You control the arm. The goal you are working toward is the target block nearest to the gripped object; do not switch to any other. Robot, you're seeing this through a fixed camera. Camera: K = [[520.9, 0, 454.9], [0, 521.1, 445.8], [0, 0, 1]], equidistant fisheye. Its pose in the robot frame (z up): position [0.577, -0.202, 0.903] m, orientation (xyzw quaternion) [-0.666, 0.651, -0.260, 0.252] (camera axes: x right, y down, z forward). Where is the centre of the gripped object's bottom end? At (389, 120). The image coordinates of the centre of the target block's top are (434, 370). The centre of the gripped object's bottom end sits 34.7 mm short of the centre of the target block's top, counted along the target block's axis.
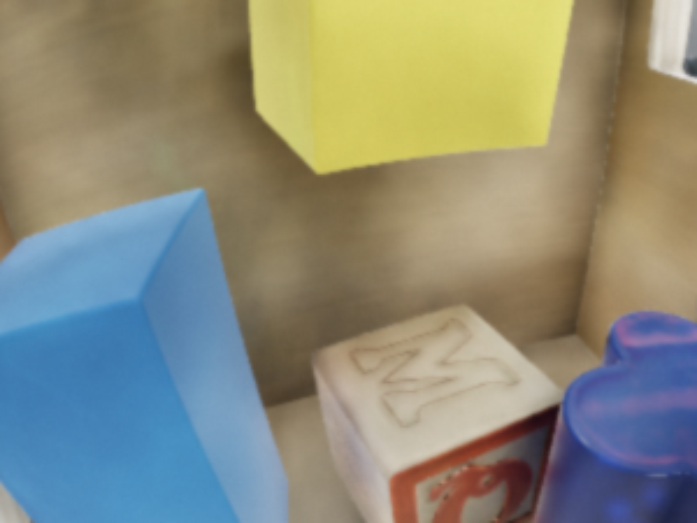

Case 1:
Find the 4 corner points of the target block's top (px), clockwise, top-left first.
(307, 349), (465, 299), (576, 398), (389, 479)

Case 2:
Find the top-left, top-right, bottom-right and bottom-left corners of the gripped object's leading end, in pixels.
(255, 113), (434, 89), (547, 147), (316, 177)

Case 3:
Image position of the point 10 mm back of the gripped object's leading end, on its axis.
(392, 50)

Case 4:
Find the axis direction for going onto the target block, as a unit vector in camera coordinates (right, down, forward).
[-0.02, 0.68, 0.74]

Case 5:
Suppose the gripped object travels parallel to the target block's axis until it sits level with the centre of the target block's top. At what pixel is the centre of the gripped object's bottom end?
(399, 328)

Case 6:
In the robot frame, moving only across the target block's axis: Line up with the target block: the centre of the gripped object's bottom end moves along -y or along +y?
-y

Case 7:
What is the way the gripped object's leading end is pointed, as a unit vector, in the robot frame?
[0.08, 0.07, -0.99]

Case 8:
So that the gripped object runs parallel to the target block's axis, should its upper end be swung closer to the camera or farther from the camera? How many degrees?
5 deg farther

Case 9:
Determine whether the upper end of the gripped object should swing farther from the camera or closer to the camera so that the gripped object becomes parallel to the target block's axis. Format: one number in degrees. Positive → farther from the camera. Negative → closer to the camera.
+5

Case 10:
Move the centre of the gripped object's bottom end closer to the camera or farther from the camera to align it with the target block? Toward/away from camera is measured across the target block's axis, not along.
closer

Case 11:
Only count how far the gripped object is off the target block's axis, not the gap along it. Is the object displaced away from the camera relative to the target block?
Yes

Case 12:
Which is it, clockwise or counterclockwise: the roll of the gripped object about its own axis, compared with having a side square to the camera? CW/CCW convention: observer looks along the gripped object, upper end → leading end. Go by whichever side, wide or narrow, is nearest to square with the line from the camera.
counterclockwise

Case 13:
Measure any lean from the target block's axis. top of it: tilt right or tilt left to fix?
left

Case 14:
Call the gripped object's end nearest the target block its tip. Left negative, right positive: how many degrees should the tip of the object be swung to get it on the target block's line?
4°

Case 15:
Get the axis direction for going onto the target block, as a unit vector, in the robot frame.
[0.00, 0.00, -1.00]
